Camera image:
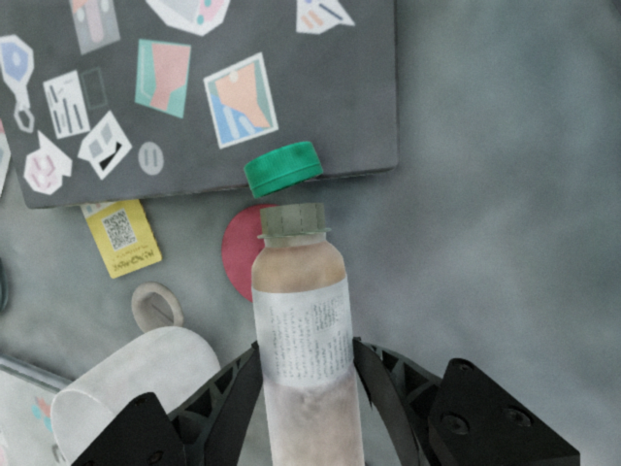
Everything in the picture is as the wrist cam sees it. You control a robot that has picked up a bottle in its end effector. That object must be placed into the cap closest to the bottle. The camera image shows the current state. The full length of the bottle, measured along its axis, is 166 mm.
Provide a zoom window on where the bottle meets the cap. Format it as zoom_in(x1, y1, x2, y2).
zoom_in(160, 140, 440, 420)
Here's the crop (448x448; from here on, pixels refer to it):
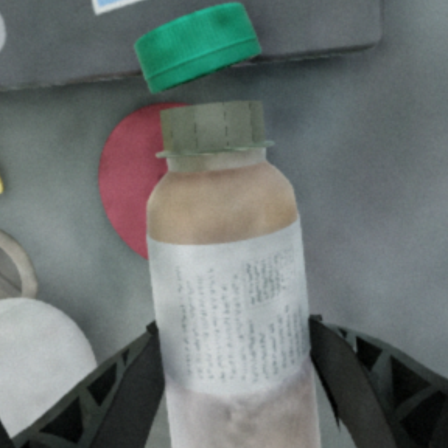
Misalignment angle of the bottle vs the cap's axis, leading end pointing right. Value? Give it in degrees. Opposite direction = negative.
15
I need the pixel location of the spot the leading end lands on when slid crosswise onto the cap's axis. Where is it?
[218, 102]
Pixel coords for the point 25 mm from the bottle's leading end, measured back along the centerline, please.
[219, 177]
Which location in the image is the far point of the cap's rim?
[207, 75]
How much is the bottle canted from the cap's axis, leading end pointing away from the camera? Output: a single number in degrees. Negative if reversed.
7
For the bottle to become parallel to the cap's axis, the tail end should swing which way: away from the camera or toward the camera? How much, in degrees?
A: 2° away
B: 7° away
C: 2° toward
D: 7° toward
B
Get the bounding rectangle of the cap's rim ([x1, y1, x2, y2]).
[161, 56, 253, 91]
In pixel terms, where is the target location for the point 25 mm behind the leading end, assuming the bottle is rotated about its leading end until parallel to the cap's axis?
[237, 171]
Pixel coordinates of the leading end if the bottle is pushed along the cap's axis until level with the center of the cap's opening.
[199, 76]
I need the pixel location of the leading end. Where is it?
[211, 106]
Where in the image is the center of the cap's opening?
[207, 73]
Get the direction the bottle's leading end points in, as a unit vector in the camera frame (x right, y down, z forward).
[-0.10, -0.99, -0.07]
